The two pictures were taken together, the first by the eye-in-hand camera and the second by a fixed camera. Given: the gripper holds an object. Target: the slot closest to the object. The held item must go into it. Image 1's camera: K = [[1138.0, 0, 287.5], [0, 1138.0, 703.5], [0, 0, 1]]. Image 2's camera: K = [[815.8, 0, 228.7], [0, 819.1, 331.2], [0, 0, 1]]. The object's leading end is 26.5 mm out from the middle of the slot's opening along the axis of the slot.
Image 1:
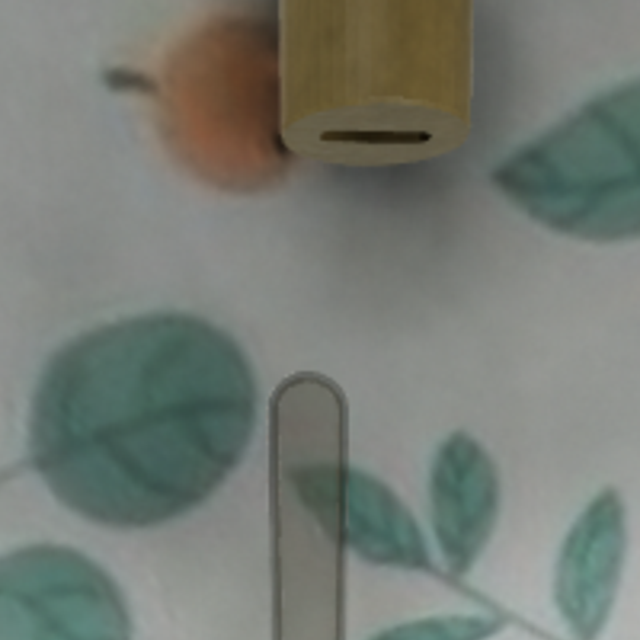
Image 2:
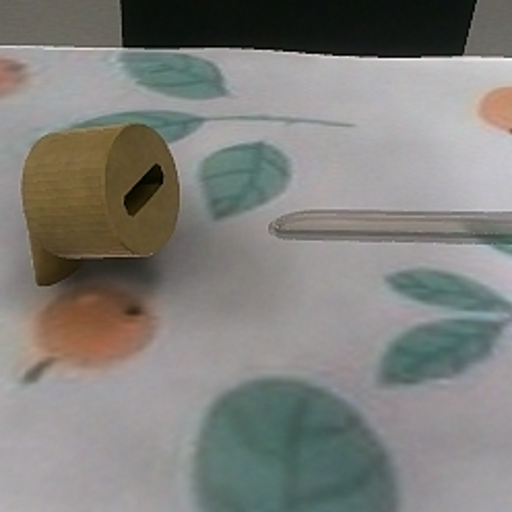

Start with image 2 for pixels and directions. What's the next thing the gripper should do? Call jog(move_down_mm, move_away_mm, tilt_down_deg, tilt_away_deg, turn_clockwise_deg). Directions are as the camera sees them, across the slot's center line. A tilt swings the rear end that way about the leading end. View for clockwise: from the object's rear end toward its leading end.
jog(-6.5, 5.3, -4, -2, -14)
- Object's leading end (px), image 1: (308, 371)
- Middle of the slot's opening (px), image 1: (375, 137)
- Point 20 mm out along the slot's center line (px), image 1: (374, 313)
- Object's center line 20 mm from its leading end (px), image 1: (307, 533)
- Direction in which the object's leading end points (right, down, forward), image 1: [0.00, -0.97, -0.24]
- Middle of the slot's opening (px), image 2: (144, 189)
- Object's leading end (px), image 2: (272, 224)
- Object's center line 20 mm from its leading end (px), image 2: (403, 229)
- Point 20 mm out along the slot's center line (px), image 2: (248, 182)
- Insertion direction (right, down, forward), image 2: [-0.87, -0.03, 0.49]
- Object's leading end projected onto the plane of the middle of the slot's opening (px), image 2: (129, 230)
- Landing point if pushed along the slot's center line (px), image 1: (307, 144)
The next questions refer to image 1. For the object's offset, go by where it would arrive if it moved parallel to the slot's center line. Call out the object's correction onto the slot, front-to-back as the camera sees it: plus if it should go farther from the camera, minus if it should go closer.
-2 mm
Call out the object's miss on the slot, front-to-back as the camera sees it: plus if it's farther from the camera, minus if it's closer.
+2 mm
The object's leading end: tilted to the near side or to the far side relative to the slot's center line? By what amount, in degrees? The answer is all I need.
5° to the near side
